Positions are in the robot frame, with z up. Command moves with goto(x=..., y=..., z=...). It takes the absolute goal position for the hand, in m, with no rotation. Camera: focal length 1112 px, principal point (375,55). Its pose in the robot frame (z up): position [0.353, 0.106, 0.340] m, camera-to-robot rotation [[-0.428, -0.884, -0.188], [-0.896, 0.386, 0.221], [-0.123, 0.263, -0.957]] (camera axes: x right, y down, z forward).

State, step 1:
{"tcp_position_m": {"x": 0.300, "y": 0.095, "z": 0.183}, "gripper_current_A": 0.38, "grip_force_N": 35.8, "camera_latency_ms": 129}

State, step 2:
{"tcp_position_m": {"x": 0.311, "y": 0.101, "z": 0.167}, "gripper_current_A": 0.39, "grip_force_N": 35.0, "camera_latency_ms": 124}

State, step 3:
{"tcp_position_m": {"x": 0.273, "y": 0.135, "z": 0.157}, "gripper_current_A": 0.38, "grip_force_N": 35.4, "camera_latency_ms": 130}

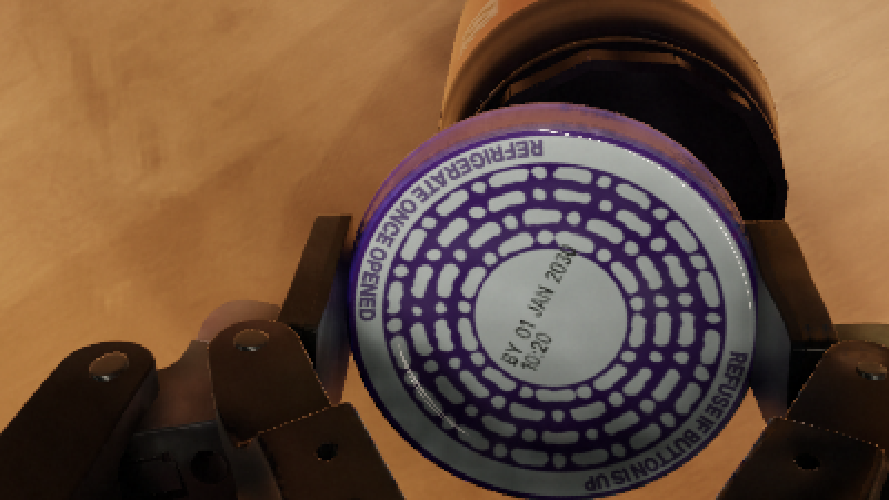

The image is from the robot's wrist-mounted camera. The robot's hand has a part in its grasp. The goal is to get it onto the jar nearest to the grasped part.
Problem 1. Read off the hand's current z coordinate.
0.157 m
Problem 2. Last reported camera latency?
130 ms
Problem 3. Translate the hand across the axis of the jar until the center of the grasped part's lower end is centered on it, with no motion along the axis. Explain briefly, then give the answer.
Now at {"x": 0.273, "y": 0.135, "z": 0.157}
Move by {"x": -0.001, "y": -0.014, "z": 0.000}
x: 0.273 - 0.001 = 0.272
y: 0.135 - 0.014 = 0.121
z: 0.157 + 0.000 = 0.157
Answer: goto(x=0.272, y=0.121, z=0.157)
